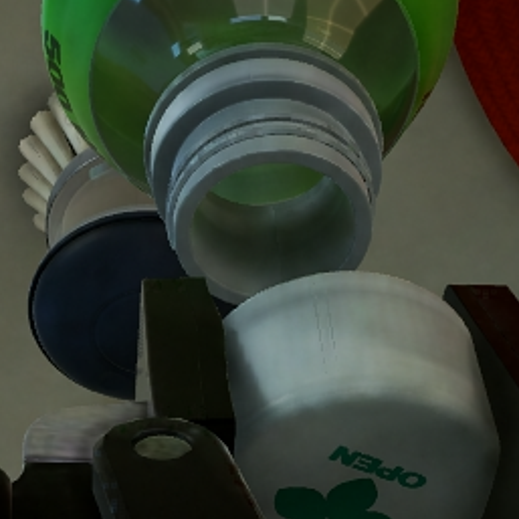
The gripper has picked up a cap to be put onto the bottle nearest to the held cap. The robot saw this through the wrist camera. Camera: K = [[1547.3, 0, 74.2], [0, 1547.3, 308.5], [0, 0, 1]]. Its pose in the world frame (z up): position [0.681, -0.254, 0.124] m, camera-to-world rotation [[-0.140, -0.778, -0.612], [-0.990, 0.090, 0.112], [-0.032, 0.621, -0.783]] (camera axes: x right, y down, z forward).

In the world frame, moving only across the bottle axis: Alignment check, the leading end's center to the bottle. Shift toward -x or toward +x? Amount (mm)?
-x, 6.8 mm
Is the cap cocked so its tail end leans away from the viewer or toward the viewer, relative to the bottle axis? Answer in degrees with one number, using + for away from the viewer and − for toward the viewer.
4.8
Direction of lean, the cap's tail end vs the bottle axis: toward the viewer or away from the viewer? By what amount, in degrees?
Away, 4.8°
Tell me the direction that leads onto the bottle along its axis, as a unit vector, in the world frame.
[0.00, 0.00, -1.00]
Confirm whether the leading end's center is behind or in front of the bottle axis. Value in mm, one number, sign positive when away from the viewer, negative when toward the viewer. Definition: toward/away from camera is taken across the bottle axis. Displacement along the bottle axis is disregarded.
-6.6
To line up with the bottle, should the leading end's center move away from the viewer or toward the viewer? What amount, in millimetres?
Away, 6.6 mm
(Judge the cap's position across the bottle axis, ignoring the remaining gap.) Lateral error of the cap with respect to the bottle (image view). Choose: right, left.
Right
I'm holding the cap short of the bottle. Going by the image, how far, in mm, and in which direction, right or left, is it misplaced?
4.6 mm, right
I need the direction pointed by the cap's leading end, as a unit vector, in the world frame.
[0.08, 0.03, -1.00]
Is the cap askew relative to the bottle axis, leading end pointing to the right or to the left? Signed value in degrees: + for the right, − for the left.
-1.3
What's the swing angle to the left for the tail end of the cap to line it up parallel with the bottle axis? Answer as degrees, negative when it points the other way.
1.3
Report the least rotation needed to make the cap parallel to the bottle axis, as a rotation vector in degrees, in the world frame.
[-2, 5, 0]
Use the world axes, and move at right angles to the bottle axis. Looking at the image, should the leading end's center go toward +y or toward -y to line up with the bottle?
+y
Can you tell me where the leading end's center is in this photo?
(331, 370)
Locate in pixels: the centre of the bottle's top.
(272, 233)
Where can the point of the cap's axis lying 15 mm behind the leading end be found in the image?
(351, 477)
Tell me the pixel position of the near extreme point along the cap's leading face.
(319, 267)
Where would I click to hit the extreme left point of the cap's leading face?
(193, 389)
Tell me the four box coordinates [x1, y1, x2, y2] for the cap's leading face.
[192, 264, 473, 463]
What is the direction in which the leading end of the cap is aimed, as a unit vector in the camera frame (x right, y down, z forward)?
[-0.01, -0.68, 0.73]
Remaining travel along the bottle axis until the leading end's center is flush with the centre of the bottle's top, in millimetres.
35.2 mm
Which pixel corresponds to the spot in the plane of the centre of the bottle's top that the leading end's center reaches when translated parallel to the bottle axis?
(303, 185)
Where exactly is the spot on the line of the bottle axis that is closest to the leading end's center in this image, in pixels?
(294, 420)
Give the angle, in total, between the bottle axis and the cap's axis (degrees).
5.0°
